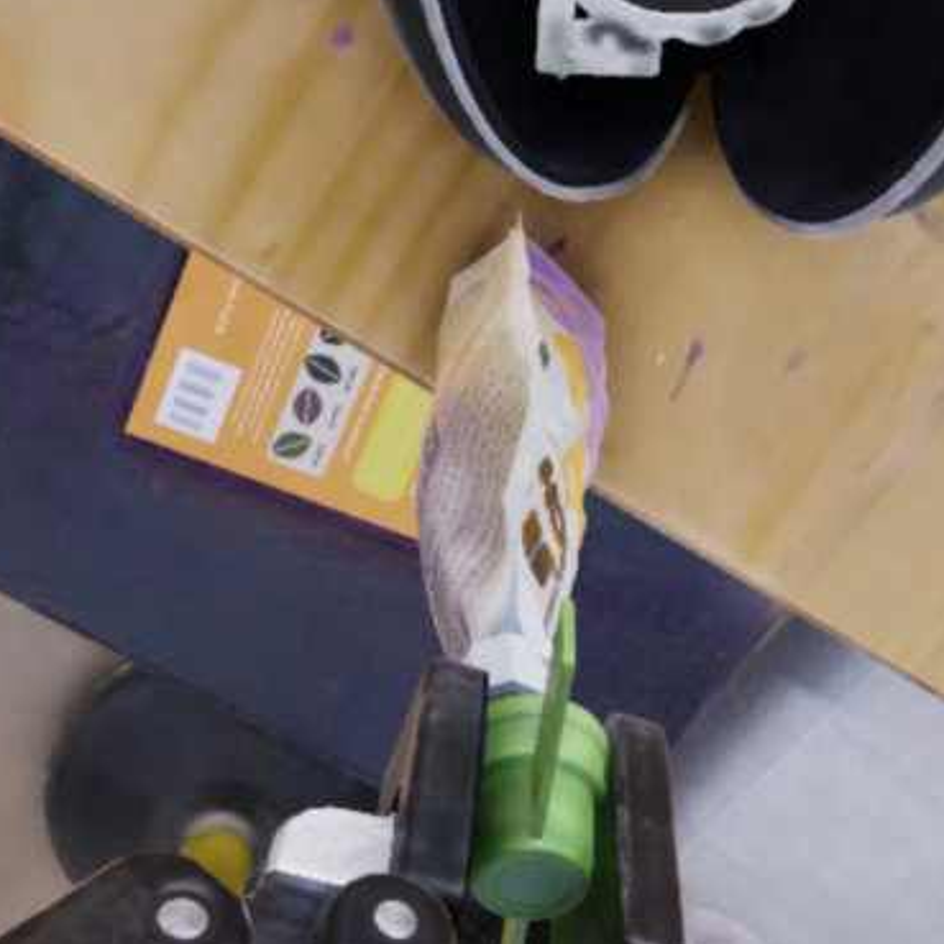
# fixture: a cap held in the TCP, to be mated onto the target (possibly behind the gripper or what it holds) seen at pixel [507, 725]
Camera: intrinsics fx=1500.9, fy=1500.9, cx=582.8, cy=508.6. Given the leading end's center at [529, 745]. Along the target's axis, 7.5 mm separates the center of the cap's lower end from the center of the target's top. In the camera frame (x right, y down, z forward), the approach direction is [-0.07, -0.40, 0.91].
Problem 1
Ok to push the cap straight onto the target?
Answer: No. Swing the cap's tail end 3° right and 16° toward the camera, pivoting on its leading end. Shift the cap 2.5 mm left and 1.7 mm away from the camera. Then guide it straight on.
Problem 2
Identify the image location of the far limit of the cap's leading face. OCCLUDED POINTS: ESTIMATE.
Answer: [533, 796]
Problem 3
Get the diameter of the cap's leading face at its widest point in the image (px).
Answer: 155
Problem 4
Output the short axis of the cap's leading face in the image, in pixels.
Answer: 103
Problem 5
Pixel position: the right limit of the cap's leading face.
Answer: [607, 742]
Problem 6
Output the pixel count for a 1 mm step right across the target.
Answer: 8.2
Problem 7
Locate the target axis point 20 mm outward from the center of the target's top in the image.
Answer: [512, 822]
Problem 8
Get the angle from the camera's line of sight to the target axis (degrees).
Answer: 32
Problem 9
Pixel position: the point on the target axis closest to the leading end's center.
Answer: [509, 759]
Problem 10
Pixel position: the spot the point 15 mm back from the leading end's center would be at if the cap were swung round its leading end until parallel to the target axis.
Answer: [535, 821]
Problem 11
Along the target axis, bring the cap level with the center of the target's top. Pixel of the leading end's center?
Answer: [527, 711]
